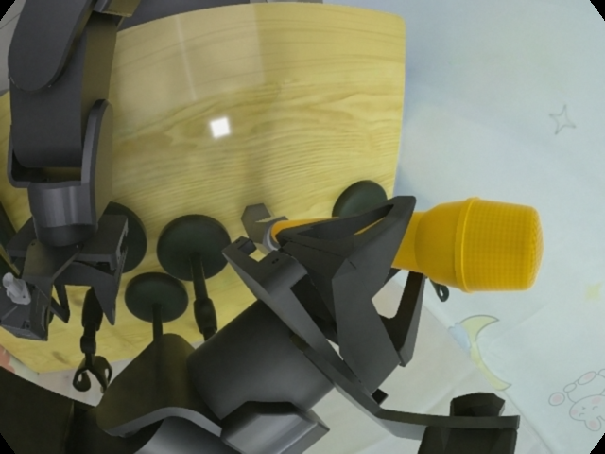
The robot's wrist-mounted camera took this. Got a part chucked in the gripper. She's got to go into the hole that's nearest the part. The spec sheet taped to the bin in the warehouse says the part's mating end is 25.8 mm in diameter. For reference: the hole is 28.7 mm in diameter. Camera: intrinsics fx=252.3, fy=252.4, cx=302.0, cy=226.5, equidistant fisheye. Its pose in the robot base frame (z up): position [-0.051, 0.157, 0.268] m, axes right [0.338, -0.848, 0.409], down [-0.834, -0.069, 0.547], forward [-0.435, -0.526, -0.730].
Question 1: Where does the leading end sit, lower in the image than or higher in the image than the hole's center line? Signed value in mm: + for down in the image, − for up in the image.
-5.2

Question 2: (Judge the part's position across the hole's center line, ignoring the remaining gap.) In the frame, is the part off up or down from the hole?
up

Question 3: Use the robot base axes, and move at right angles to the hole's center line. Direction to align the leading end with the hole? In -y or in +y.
-y

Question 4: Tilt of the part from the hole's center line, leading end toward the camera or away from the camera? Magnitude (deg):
0 deg

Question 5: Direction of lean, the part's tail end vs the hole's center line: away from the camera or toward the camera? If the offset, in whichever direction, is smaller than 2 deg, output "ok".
ok

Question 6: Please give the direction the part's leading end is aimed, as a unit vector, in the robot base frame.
[-0.54, 0.01, -0.84]

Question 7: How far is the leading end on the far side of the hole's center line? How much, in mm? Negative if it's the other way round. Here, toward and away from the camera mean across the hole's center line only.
-6.5

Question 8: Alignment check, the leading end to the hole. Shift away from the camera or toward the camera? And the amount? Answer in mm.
6.5 mm away

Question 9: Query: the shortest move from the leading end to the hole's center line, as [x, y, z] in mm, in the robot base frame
[-4.4, -6.4, 2.9]

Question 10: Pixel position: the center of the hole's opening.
(281, 236)

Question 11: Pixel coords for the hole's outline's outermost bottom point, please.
(280, 249)

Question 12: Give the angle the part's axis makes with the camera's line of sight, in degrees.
27

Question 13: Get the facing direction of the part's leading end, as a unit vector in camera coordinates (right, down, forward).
[-0.53, -0.02, 0.85]

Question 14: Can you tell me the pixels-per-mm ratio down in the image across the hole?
0.9

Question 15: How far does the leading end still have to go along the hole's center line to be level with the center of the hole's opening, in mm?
Unclear at this size: probably 6 to 35 mm. A closer look would settle it.

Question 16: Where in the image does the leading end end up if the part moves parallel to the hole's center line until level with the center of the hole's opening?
(276, 231)

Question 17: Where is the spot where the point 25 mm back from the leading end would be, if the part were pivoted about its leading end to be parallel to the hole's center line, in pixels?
(291, 232)
